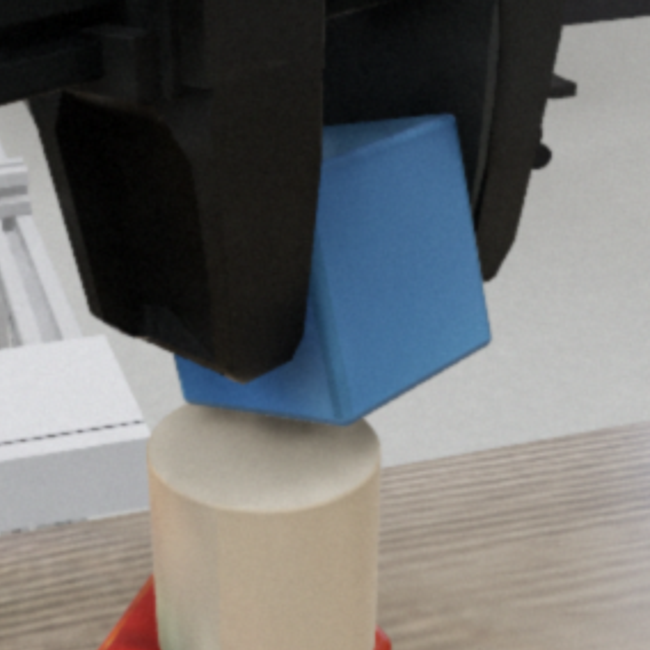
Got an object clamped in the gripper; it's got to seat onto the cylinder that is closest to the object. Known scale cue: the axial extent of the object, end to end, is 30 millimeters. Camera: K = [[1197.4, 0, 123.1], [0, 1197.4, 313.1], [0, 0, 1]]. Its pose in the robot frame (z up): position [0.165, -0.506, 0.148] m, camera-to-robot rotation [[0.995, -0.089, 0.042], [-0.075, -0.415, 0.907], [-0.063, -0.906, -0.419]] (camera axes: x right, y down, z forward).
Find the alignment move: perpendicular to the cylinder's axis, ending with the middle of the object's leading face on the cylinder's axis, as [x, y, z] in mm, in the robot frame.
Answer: [-11.0, -7.5, 0.0]

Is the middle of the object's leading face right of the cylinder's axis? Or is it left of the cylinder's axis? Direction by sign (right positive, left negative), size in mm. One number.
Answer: +9

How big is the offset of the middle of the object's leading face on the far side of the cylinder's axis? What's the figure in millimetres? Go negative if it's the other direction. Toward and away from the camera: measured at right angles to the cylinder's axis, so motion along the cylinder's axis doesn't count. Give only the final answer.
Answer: +10

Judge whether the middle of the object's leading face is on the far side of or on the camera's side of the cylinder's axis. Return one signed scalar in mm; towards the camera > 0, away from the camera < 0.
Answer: -10

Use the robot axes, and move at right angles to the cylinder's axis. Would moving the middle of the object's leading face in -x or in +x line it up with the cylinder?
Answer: -x

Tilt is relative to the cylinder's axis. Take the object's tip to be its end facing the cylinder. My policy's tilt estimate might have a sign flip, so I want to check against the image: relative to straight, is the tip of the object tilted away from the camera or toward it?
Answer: The tip is tilted toward the camera.

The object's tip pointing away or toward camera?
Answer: toward

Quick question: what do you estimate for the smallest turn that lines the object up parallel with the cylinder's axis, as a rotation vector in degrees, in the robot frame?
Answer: [12, 9, 0]

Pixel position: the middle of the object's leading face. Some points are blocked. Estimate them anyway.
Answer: [336, 375]

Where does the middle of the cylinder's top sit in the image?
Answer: [262, 441]

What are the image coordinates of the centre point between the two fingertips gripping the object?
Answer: [314, 305]

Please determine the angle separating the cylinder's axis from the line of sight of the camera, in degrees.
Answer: 58.9

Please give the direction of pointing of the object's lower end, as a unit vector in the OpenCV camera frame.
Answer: [0.23, 0.95, 0.23]

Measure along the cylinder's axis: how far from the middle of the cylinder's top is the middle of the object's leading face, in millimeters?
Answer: 4 mm

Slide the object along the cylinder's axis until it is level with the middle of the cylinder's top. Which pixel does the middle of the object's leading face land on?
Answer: [335, 404]
